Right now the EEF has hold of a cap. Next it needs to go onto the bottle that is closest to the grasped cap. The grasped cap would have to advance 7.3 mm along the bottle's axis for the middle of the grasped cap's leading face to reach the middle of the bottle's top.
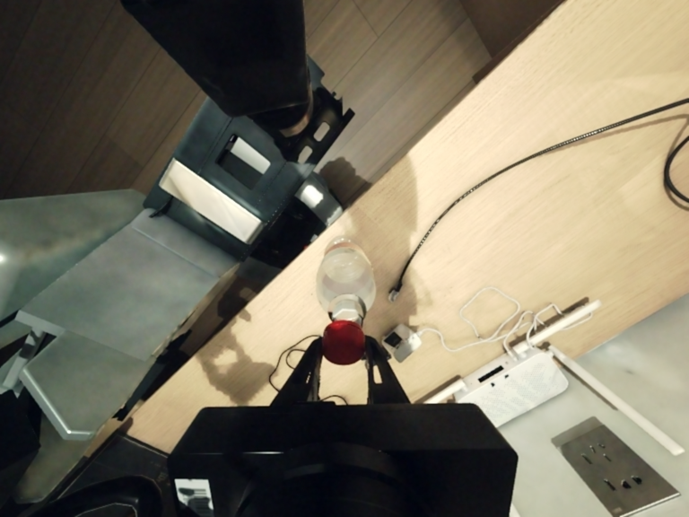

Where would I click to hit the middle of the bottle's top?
[347, 322]
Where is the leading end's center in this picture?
[343, 334]
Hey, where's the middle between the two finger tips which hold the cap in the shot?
[343, 342]
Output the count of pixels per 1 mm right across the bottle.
1.3
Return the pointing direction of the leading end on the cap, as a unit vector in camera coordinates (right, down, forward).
[-0.01, -0.52, 0.85]
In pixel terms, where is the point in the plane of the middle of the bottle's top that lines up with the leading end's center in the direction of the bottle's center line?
[343, 328]
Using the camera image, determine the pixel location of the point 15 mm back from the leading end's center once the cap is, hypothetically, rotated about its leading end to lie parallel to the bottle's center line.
[343, 348]
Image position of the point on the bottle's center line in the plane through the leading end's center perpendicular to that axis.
[348, 328]
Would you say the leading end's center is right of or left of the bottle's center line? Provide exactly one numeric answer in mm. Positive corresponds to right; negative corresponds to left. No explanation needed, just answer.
-3.6
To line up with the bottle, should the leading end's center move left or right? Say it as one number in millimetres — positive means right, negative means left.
3.6
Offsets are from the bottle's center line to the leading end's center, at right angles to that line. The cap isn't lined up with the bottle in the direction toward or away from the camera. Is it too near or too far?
Too far
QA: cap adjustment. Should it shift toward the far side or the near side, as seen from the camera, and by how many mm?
Near side, 4.6 mm
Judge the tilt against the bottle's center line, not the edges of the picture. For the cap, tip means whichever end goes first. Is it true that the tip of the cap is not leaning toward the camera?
No
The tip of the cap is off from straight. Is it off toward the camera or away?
toward
